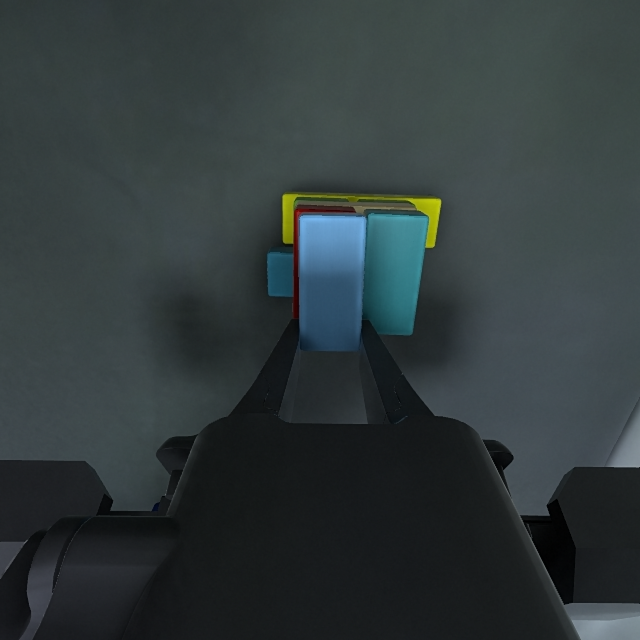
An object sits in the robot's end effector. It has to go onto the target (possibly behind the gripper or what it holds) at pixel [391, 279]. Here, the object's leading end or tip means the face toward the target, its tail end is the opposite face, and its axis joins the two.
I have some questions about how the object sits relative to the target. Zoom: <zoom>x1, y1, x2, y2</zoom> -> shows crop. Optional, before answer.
<zoom>130, 140, 440, 450</zoom>
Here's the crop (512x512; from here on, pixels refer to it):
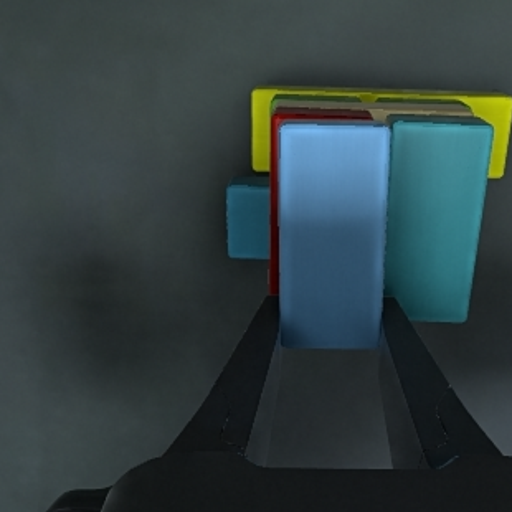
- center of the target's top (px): [432, 229]
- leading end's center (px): [330, 229]
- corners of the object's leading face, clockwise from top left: [281, 118], [384, 119], [375, 327], [282, 326]
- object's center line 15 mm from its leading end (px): [332, 243]
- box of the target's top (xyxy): [374, 120, 497, 325]
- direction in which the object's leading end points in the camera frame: [0.00, -0.33, 0.94]
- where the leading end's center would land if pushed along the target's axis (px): [330, 225]
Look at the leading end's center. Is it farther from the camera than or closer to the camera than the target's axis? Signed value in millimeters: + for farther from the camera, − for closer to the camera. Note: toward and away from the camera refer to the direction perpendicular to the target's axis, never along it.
-9.7
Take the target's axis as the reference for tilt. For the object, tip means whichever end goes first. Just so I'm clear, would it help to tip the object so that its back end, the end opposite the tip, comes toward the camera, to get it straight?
No
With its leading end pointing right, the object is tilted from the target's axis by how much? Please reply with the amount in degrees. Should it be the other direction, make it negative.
-2
